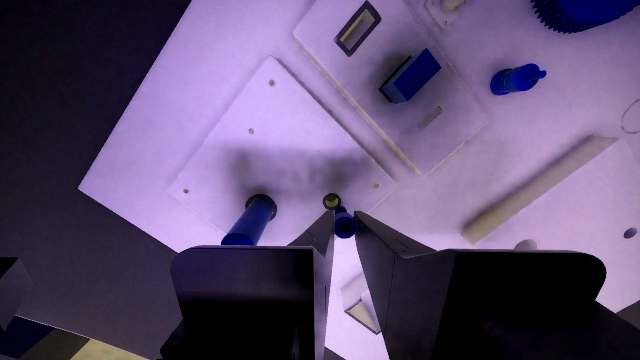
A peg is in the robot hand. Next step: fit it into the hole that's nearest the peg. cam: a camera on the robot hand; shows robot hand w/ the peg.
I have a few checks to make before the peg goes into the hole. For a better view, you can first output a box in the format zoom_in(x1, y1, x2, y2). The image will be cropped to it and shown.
zoom_in(280, 170, 380, 270)
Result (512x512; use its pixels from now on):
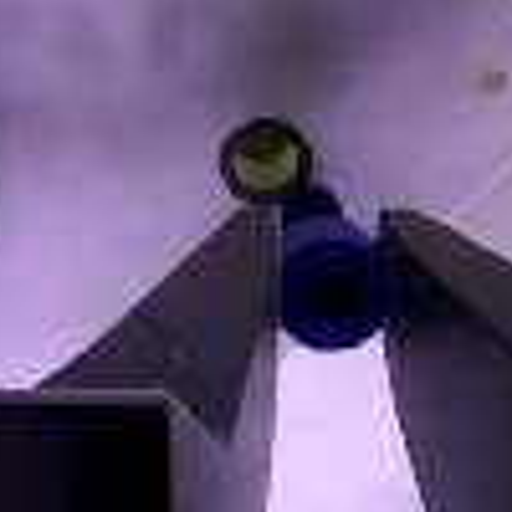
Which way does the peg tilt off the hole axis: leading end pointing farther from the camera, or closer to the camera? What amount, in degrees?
9° farther
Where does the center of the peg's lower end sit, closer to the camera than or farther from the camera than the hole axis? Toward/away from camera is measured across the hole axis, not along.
farther
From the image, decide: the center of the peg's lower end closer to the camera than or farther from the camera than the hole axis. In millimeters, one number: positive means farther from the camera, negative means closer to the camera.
7.7
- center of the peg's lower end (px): (309, 211)
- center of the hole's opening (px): (265, 163)
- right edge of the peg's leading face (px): (340, 205)
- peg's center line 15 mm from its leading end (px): (320, 251)
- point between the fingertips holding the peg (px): (313, 252)
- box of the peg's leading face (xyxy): [279, 182, 340, 240]
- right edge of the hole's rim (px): (298, 156)
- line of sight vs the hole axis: 25°
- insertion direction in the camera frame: [-0.02, -0.30, 0.95]
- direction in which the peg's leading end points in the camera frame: [0.02, -0.15, 0.99]
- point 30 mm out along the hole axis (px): (287, 282)
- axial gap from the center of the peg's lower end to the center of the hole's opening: 1.4 mm
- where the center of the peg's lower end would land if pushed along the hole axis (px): (308, 206)
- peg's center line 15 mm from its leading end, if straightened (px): (324, 269)
